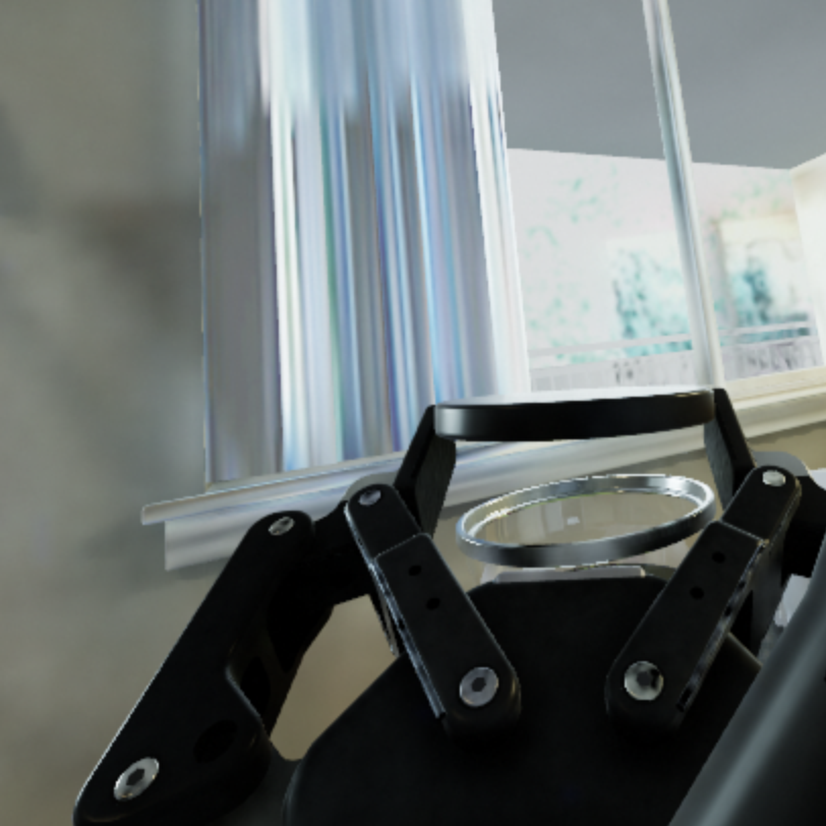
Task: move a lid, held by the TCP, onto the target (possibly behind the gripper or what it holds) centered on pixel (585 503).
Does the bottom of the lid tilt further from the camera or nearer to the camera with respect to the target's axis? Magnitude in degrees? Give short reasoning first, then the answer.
If it were straight, the lid would be seen about 84° from end-on
It's seen about 85° from end-on
Its rear end leans 85 - 84 = 1° further from the camera, so its bottom points nearer to the camera
Final answer: nearer, 1°
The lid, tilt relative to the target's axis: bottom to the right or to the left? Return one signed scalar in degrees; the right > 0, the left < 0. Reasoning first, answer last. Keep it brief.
Bottom at (576, 424)
10 mm back along its center line: (574, 390)
If it were straight, that would be at (572, 390)
The difference has a component of 2.1 px to the right
At about 3.32 px/mm, that's 2.1 / 3.32 = 0.6 mm
Its rear end leans asin(0.6 / 10) = 3° that way, so its bottom points to the left
Final answer: -3
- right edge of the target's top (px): (711, 486)
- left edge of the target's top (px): (456, 520)
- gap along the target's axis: 23.4 mm
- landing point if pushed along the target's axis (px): (585, 505)
